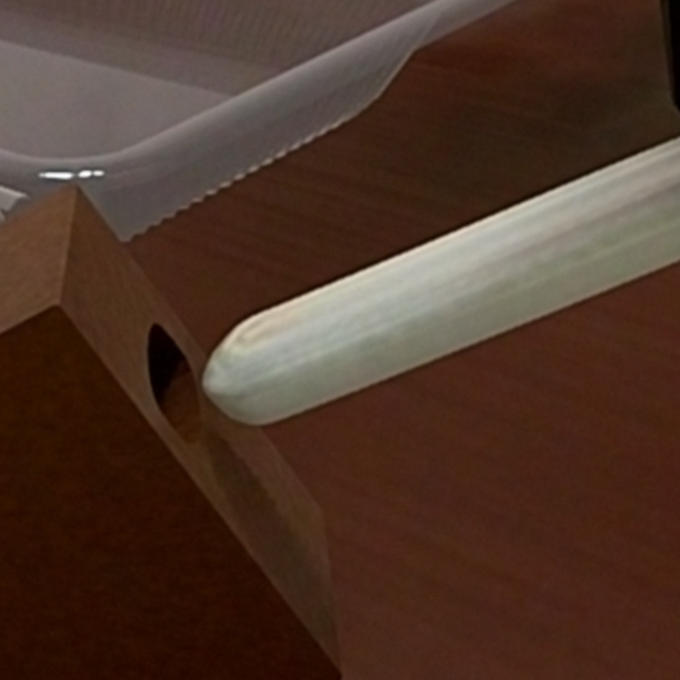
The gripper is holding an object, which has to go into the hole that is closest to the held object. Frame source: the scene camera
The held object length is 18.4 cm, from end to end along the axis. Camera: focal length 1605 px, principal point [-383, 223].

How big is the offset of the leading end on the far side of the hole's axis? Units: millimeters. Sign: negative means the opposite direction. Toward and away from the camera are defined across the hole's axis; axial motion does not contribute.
1
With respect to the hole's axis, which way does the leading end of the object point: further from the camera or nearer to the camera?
Further
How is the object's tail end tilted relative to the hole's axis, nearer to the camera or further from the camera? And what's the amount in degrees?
Nearer, 6 degrees
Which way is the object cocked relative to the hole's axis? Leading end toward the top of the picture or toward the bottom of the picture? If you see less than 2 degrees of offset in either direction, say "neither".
Up
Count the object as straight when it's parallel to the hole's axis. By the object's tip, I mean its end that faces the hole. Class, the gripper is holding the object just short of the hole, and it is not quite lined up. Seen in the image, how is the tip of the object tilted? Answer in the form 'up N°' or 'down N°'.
up 3°
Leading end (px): [210, 389]
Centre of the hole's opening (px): [174, 383]
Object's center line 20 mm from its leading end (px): [367, 324]
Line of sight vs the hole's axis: 74 degrees
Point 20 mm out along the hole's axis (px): [328, 309]
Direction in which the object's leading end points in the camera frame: [-0.68, 0.43, 0.59]
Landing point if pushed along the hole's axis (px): [186, 400]
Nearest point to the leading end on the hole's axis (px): [197, 372]
